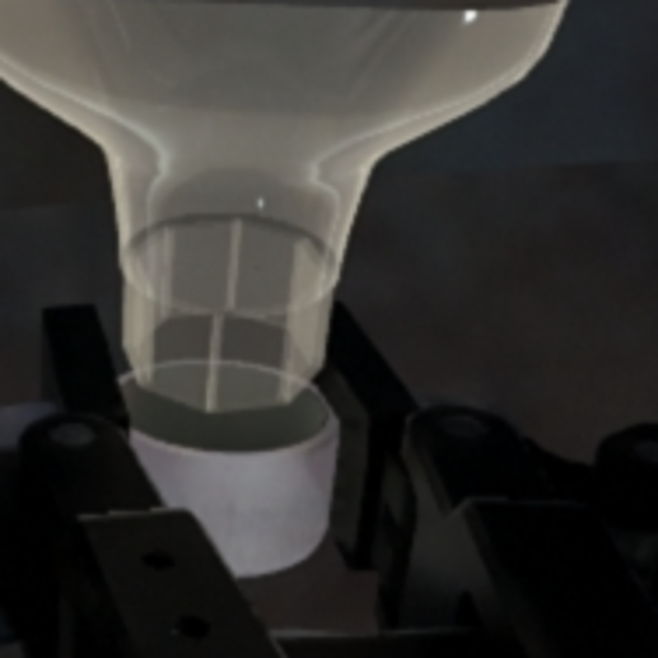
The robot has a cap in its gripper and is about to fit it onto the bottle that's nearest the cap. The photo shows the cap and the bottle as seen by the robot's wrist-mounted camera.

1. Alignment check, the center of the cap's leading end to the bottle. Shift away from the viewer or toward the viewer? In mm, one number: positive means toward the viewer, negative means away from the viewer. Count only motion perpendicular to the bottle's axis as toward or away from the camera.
-3
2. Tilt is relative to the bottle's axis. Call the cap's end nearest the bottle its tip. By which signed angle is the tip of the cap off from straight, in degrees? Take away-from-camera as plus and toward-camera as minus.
+11°
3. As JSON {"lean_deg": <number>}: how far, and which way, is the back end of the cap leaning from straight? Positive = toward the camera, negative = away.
{"lean_deg": 11}
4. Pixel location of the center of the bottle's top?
x=220, y=356
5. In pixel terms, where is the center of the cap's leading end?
x=219, y=404
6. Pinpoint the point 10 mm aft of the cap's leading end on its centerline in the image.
x=213, y=473
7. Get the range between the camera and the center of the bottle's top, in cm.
15.4 cm
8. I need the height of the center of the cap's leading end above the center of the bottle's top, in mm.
6
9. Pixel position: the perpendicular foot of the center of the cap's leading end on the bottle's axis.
x=217, y=391
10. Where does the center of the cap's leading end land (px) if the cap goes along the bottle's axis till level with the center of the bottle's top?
x=222, y=368
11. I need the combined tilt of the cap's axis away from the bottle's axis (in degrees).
11
